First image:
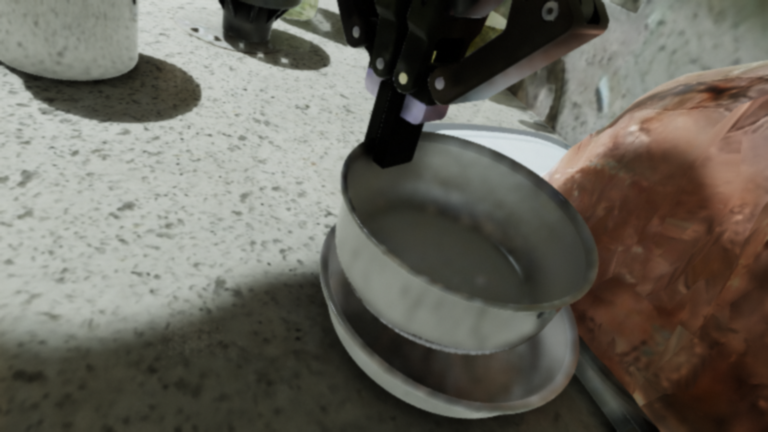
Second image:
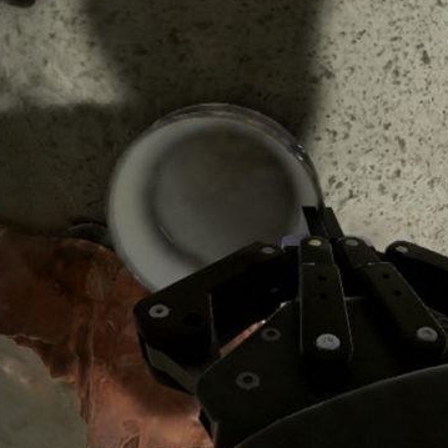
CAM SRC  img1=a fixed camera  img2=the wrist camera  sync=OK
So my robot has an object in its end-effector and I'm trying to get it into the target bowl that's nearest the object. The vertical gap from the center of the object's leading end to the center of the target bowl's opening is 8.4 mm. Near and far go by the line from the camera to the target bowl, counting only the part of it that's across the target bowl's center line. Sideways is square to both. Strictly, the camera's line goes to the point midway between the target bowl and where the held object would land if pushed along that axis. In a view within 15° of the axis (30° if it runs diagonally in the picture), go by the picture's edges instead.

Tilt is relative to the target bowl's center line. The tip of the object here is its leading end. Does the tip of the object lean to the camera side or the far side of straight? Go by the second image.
It leans to the far side, by 1.7°.

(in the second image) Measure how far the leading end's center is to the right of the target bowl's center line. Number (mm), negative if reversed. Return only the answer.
0.9

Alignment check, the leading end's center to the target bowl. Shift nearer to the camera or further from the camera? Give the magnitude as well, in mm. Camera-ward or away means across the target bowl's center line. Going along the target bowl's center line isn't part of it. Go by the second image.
12.7 mm further
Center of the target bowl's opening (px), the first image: (453, 282)
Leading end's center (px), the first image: (437, 270)
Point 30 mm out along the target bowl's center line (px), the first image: (478, 238)
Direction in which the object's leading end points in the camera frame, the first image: [-0.27, 0.75, 0.61]
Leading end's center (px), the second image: (222, 199)
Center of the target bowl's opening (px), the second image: (216, 210)
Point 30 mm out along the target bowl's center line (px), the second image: (207, 232)
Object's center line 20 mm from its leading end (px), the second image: (217, 211)
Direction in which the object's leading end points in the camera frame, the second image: [0.03, -0.25, 0.97]
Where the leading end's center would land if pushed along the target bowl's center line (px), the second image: (224, 193)
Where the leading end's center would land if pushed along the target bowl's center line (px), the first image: (431, 282)
